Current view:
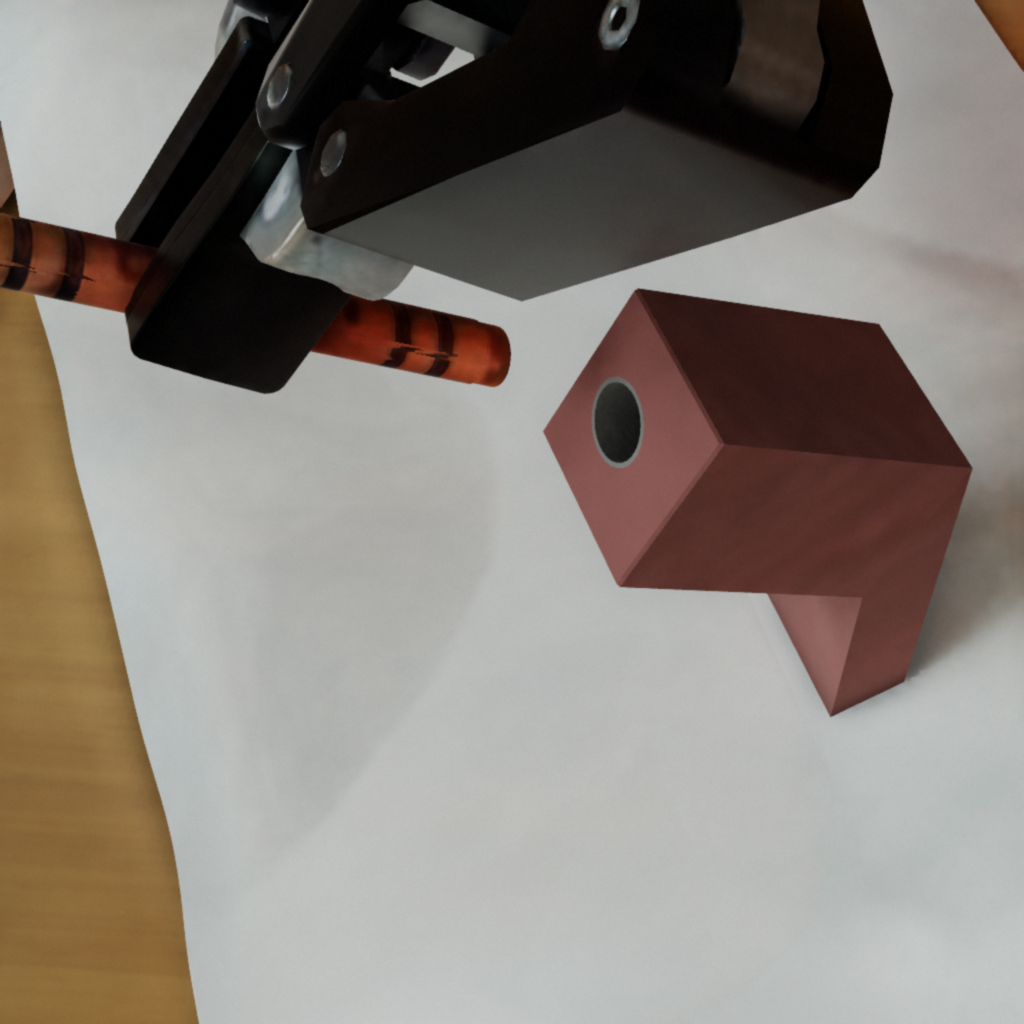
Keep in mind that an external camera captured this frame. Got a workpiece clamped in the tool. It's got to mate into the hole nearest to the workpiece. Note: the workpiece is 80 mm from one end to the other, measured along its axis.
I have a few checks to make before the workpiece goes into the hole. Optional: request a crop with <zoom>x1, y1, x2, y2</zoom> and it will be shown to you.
<zoom>240, 170, 730, 660</zoom>
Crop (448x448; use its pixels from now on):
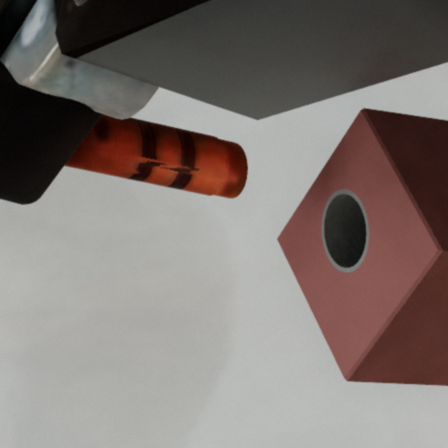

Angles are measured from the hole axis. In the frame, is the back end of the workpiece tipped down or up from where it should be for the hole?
up

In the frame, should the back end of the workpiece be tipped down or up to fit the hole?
down

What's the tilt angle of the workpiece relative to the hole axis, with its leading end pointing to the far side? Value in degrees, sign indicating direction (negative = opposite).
-4.8

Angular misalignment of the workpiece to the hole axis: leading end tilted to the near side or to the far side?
near side

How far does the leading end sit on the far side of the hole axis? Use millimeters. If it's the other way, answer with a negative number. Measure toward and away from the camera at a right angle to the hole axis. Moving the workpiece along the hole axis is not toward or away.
4

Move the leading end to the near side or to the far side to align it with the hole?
near side

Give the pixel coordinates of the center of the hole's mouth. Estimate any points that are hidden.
(344, 230)

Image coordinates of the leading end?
(235, 171)

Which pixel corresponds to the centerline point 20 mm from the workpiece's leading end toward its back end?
(118, 145)

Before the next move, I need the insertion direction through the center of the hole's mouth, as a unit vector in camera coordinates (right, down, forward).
[0.83, 0.06, 0.55]

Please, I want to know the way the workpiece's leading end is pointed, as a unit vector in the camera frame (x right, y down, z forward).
[0.86, 0.15, 0.48]

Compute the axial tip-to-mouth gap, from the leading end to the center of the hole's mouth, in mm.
19 mm

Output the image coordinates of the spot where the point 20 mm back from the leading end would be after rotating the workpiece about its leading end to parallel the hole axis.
(121, 157)

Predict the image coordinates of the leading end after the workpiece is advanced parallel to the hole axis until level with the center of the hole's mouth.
(334, 182)

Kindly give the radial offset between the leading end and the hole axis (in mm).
8 mm
